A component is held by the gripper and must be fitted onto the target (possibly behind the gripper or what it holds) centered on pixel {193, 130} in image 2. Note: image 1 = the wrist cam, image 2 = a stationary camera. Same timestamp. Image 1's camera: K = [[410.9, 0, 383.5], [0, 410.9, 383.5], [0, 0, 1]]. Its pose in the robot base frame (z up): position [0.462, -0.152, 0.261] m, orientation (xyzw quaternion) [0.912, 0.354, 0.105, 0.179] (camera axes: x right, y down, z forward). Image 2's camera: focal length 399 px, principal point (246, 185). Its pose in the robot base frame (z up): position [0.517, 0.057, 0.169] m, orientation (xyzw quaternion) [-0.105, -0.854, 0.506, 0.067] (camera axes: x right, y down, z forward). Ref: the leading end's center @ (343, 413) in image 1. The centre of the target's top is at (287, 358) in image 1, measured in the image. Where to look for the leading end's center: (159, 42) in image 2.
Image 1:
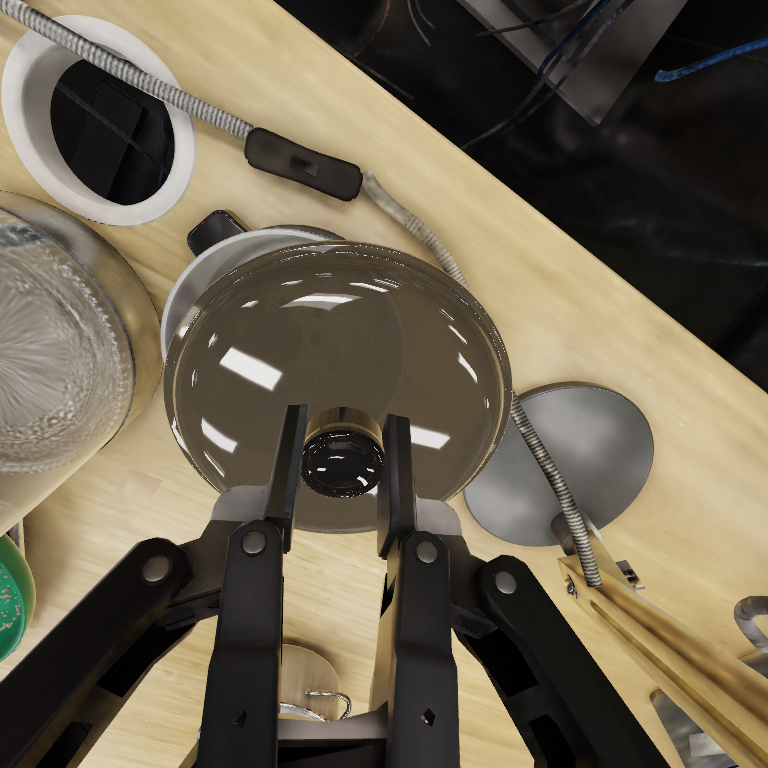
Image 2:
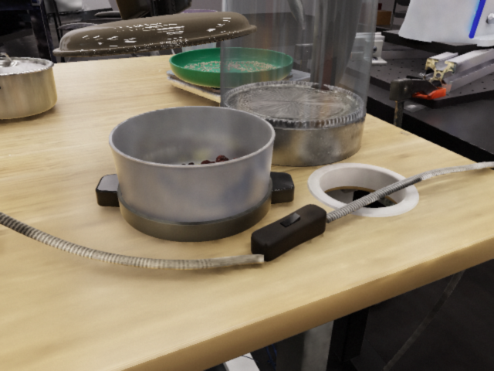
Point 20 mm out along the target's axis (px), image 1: (281, 373)
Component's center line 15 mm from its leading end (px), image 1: (343, 439)
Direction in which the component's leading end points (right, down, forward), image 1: [-0.07, -0.51, 0.86]
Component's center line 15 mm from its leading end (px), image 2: (154, 15)
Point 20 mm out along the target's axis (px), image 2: (191, 104)
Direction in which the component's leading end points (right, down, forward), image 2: [0.10, 0.90, 0.42]
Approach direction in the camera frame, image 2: [-0.01, 0.88, 0.48]
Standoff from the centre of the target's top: 68.0 mm
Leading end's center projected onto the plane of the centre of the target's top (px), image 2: (168, 144)
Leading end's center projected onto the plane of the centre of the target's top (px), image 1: (347, 351)
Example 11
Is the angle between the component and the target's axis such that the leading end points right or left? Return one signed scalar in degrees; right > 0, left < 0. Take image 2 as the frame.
5.4
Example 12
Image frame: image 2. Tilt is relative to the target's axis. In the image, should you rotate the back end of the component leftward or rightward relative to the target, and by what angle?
Rightward, 5.4°
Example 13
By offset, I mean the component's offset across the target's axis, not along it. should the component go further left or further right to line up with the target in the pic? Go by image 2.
further right
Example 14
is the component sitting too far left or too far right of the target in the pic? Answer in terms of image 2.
too far left
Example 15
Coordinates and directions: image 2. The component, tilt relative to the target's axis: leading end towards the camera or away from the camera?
Towards
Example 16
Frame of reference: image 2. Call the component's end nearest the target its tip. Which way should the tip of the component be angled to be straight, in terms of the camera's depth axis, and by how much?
Away from the camera, 4.8°
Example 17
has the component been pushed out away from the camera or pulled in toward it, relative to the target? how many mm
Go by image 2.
pulled in toward the camera, 24.6 mm
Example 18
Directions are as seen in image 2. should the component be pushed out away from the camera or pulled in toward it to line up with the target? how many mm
pushed out away from the camera, 24.6 mm
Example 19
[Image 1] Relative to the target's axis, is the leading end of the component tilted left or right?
Left
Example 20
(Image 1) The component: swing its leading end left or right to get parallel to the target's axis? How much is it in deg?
2.1° right
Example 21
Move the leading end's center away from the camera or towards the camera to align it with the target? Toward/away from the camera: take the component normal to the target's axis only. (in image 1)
Away
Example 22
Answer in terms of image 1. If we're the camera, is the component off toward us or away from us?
toward us
